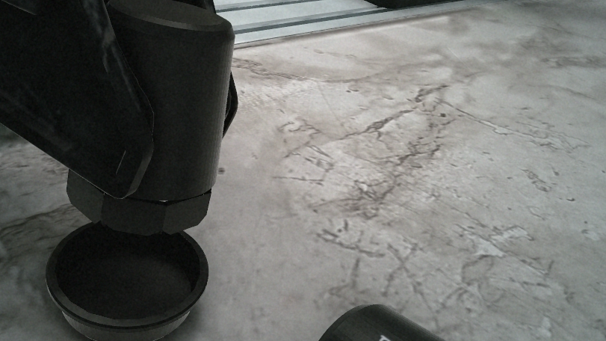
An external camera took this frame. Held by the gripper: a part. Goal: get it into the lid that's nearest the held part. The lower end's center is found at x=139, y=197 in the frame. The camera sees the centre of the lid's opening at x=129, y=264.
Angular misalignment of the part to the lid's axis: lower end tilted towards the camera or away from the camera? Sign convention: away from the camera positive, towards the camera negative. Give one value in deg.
-7
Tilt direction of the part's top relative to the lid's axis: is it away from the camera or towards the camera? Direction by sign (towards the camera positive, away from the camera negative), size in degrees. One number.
-7
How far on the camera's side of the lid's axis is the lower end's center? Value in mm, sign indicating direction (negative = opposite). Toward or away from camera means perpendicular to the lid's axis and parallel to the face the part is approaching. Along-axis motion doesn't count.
-2
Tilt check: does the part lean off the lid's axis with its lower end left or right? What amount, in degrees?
left, 6 degrees
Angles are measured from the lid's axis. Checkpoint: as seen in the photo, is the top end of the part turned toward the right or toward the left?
right
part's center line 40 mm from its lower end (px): x=171, y=15
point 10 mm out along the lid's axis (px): x=131, y=230
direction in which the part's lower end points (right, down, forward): [-0.21, 0.91, 0.37]
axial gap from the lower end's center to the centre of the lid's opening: 18 mm
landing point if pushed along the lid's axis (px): x=136, y=259
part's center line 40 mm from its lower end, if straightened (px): x=150, y=20
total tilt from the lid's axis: 9 degrees
